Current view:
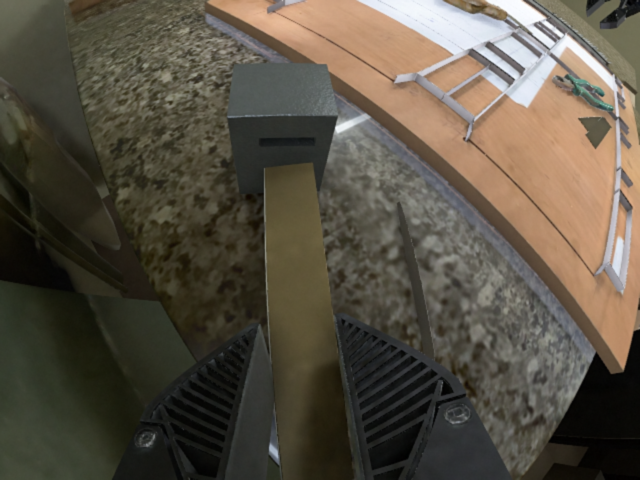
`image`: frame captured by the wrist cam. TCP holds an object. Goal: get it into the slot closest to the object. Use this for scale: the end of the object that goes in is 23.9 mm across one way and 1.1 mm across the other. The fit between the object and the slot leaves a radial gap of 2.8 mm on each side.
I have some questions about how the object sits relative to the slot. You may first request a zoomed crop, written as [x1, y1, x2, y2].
[190, 90, 420, 320]
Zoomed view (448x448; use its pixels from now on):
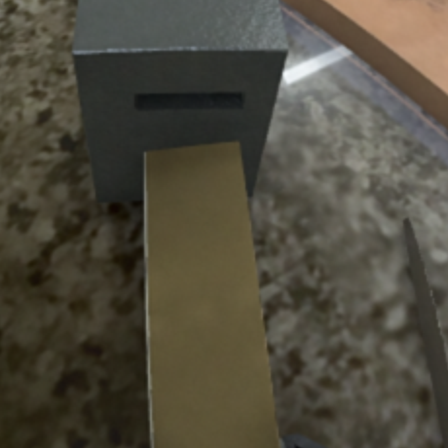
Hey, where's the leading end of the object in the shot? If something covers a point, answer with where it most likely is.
[191, 147]
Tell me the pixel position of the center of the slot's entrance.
[189, 101]
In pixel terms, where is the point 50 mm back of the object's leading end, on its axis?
[204, 326]
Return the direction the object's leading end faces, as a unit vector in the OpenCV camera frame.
[-0.11, -0.86, 0.50]
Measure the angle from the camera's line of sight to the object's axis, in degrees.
45°
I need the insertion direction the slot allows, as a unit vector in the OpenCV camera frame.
[-0.11, -0.92, 0.38]
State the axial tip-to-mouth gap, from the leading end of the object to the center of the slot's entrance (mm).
15.1 mm
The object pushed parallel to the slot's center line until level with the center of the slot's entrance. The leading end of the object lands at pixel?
[188, 102]
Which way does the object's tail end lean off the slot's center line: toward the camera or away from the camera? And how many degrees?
toward, 8°
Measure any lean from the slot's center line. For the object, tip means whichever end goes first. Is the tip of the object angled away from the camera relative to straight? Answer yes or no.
yes
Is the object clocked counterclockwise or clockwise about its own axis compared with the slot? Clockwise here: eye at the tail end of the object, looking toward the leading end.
counterclockwise
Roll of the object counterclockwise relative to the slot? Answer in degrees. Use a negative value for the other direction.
+8
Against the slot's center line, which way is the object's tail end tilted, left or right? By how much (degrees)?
0°
